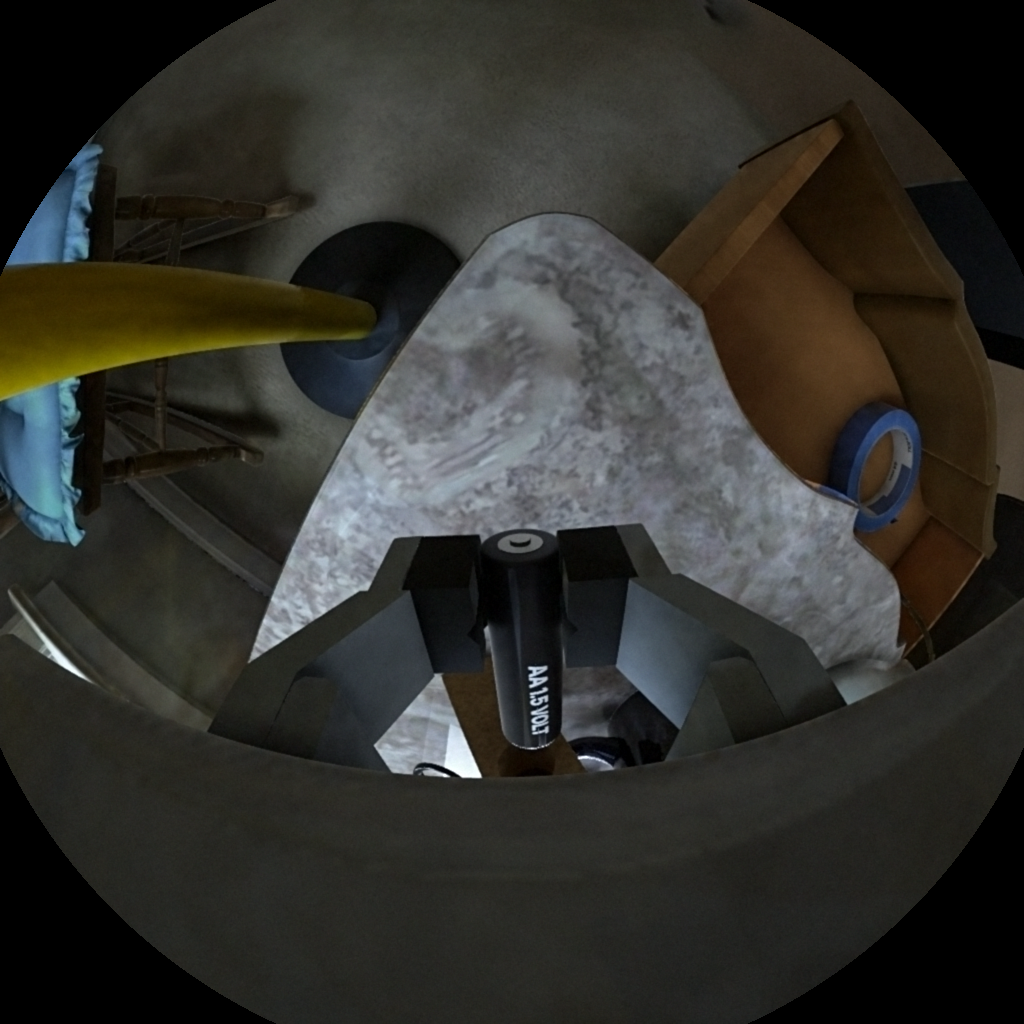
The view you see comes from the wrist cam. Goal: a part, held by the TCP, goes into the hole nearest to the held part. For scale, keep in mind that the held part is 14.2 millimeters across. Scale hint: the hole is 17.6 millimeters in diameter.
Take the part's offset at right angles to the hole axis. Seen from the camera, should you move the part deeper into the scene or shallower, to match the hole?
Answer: Deeper
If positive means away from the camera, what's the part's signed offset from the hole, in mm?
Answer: -5.7 mm
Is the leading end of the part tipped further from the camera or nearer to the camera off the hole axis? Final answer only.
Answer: Nearer
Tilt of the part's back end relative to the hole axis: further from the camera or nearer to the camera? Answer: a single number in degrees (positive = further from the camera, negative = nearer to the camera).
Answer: 4.4
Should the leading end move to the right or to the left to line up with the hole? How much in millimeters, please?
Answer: 4.0 mm left
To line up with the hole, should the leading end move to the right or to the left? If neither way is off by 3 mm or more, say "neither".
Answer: Left
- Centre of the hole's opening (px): (526, 763)
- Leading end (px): (532, 727)
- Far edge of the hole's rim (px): (520, 740)
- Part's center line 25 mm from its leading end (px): (527, 652)
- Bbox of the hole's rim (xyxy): [497, 740, 555, 788]
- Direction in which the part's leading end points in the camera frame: [0.07, 0.93, 0.35]
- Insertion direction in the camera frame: [0.15, 0.89, 0.44]
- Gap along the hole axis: 29.6 mm
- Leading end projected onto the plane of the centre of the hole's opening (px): (543, 775)
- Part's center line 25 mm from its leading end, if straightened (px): (517, 661)
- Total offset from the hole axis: 7.0 mm
